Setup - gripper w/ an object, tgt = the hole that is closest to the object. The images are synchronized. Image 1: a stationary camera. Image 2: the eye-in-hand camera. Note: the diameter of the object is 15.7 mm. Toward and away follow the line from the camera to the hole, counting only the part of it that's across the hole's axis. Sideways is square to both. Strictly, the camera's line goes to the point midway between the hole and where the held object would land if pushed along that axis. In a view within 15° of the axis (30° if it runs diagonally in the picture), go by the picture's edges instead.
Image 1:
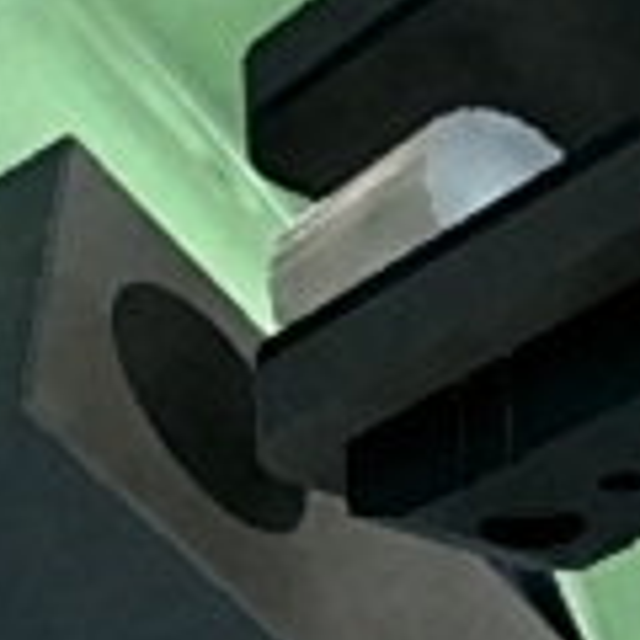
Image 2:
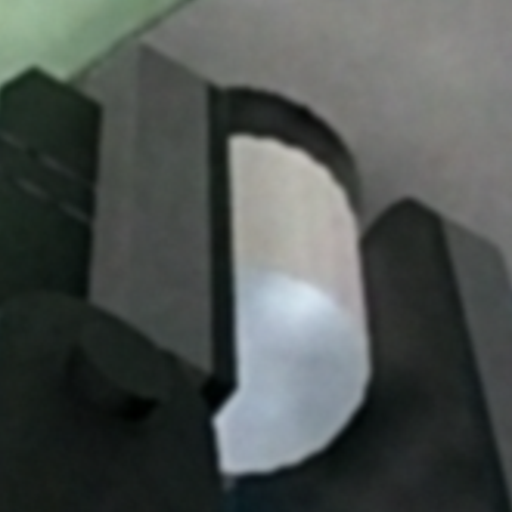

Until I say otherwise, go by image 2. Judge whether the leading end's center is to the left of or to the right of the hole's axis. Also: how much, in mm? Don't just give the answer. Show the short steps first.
Leading end at (237, 236), hole at (234, 219)
Gap along the axis ≈ 12.3 mm
Pushed straight in, it lands at (238, 211)
Its miss has a component of 3.1 px to the right
Scale that way ≈ 13.8 px/mm
Offset = 3.1 / 13.8 = 0.2 mm
Answer: right, 0.2 mm
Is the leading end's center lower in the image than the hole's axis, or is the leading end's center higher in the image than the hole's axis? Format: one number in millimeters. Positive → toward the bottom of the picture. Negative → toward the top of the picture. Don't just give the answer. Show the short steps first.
Leading end at (237, 236), hole at (234, 219)
Gap along the axis ≈ 12.3 mm
Pushed straight in, it lands at (238, 211)
Its miss has a component of 7.7 px toward the top of the picture
Scale that way ≈ 13.59 px/mm
Offset = 7.7 / 13.59 = 0.6 mm
Answer: -0.6
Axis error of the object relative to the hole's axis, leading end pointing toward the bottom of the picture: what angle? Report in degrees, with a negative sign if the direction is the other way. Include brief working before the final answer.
Leading end at (237, 236)
10 mm back along its center line: (239, 318)
If it were straight, that would be at (237, 259)
The difference has a component of 60.6 px toward the bottom of the picture
At about 15.6 px/mm, that's 60.6 / 15.6 = 3.9 mm
Its rear end leans asin(3.9 / 10) = 23° that way, so its leading end points toward the top of the picture
Answer: -23
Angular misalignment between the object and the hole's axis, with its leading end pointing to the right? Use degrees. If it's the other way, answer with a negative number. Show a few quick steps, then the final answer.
Leading end at (237, 236)
10 mm back along its center line: (239, 318)
If it were straight, that would be at (237, 259)
The difference has a component of 2.2 px to the right
At about 15.9 px/mm, that's 2.2 / 15.9 = 0.1 mm
Its rear end leans asin(0.1 / 10) = 1° that way, so its leading end points to the left
Answer: -1
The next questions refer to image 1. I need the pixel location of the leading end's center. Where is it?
(366, 323)
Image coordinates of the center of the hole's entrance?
(213, 408)
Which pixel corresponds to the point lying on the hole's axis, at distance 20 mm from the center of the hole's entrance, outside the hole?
(457, 265)
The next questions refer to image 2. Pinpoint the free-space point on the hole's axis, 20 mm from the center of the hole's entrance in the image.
(233, 262)
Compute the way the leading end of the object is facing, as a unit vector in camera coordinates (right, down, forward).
[-0.01, -0.49, 0.87]
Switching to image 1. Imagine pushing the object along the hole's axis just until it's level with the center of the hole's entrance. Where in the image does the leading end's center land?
(218, 410)
